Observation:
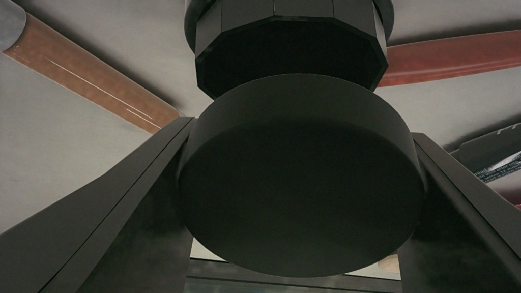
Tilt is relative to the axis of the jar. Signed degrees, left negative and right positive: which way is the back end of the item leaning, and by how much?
-2°
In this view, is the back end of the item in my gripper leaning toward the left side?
Yes
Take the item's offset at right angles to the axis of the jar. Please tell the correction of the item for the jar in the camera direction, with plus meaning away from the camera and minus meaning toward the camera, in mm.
-5.5 mm
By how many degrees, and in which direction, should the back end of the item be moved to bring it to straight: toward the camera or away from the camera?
23°, away from the camera
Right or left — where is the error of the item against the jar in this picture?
Right
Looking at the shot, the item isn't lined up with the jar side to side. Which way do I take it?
Left
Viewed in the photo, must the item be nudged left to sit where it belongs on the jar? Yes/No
Yes
